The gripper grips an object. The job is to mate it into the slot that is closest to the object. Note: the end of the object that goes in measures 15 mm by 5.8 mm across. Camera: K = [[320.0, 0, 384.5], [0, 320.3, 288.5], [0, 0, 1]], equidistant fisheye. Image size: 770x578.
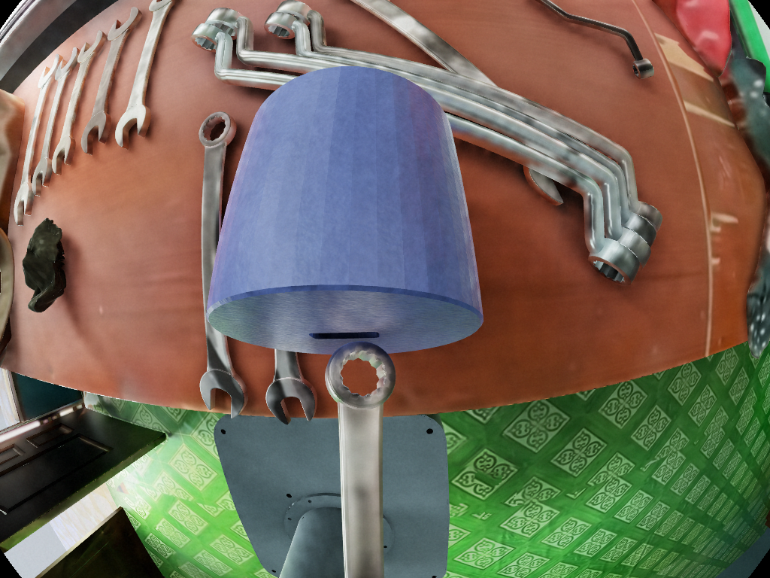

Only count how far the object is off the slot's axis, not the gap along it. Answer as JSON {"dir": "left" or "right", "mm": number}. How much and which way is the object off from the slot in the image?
{"dir": "right", "mm": 3}
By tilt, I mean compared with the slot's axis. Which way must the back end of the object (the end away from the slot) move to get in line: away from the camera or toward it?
Away from the camera
